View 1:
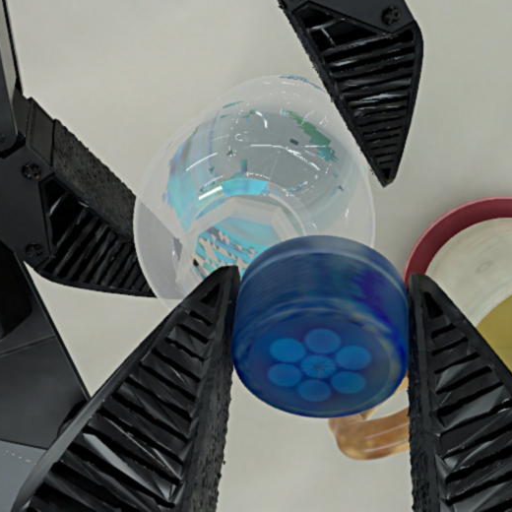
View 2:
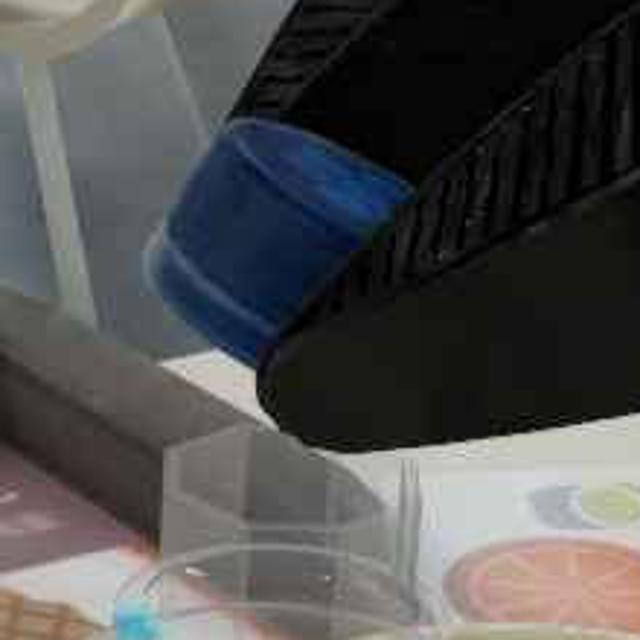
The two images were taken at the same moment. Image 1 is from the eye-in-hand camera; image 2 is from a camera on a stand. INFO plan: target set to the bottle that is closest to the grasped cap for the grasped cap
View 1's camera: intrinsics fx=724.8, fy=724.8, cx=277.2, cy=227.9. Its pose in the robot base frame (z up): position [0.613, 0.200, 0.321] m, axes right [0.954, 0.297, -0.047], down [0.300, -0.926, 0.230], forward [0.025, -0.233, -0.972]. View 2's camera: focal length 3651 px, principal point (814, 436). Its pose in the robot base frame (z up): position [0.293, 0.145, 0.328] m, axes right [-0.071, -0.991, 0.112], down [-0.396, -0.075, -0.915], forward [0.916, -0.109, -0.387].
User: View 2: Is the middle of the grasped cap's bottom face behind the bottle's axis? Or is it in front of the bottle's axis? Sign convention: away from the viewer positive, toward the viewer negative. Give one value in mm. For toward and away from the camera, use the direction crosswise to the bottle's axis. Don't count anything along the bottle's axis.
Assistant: 16.4
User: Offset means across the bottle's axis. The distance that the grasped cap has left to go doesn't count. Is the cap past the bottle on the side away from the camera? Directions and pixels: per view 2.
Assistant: Yes
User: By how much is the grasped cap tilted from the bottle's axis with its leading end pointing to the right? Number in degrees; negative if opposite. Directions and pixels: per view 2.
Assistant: -25
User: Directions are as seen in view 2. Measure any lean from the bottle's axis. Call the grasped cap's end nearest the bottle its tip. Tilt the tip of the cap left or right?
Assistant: Right
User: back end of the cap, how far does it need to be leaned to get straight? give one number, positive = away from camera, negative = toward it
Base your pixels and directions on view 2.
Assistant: -4°
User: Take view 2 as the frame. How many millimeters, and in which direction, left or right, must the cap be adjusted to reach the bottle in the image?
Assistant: 1.7 mm, right
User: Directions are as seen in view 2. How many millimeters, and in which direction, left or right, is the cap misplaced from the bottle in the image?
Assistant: 1.7 mm, left
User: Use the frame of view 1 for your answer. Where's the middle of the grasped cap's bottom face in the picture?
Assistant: (322, 298)
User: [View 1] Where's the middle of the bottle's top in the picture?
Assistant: (239, 272)
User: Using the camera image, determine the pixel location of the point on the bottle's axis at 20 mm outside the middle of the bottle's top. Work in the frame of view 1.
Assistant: (227, 306)
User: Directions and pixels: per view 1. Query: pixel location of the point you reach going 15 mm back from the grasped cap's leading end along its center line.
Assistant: (318, 359)
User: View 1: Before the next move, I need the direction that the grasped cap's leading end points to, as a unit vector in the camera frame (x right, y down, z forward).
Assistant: [0.09, -0.62, 0.78]
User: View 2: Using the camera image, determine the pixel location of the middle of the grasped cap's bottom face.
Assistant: (282, 336)
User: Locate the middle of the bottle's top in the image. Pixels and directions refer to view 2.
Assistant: (291, 476)
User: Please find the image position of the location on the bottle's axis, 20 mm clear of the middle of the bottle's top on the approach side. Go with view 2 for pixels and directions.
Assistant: (304, 279)
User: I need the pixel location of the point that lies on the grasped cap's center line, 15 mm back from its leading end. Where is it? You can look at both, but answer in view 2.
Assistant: (355, 206)
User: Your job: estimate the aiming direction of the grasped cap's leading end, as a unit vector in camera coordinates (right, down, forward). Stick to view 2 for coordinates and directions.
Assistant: [-0.51, 0.83, 0.23]
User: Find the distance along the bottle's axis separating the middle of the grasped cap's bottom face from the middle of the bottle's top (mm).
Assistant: 7.6 mm
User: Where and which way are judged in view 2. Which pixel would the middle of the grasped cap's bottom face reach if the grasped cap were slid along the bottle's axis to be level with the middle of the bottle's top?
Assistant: (278, 407)
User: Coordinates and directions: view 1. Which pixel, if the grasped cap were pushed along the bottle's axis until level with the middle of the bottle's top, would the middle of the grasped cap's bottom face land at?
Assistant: (321, 286)
